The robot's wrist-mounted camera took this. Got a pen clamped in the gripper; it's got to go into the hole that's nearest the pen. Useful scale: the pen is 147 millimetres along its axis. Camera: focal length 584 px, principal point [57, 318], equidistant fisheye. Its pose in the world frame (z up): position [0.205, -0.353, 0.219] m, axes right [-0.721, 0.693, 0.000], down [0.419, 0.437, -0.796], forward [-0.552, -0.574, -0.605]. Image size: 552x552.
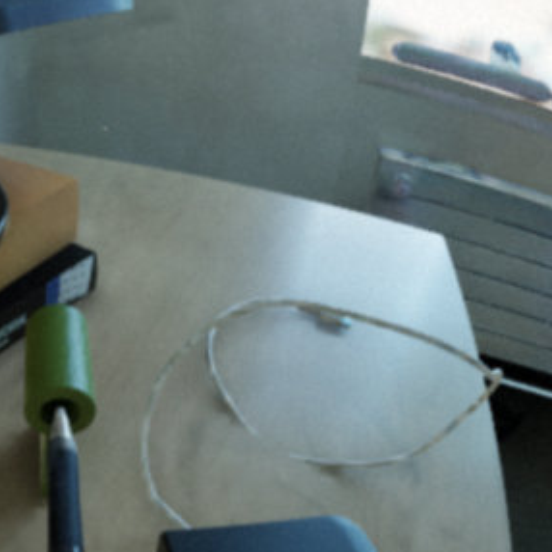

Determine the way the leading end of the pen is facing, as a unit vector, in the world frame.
[-0.68, -0.73, 0.03]
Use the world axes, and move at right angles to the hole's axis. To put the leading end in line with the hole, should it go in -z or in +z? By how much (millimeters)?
-z, 10 mm
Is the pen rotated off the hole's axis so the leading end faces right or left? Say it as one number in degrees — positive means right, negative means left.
0.9
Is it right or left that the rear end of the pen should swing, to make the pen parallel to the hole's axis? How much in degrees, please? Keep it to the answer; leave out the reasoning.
right, 0.9°
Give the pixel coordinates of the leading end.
[60, 409]
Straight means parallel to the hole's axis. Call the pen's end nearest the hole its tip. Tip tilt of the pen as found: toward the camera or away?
As found, the tip is tilted 1.9° toward the camera.
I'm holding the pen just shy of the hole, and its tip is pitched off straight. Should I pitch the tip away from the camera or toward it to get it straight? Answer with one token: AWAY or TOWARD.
AWAY
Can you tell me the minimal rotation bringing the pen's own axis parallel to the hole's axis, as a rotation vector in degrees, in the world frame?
[1, -1, 1]
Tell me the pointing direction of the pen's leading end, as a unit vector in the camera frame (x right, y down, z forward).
[-0.01, -0.63, 0.77]
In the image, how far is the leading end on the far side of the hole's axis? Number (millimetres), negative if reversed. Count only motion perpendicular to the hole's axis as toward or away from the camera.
-10
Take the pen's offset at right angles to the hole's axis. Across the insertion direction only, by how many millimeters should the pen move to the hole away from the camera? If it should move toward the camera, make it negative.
+10 mm
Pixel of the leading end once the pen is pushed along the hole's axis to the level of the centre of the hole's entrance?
[59, 394]
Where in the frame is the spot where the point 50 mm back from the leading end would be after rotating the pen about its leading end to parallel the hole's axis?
[64, 527]
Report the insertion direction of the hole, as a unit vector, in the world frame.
[-0.67, -0.74, 0.00]
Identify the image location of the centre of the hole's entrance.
[60, 413]
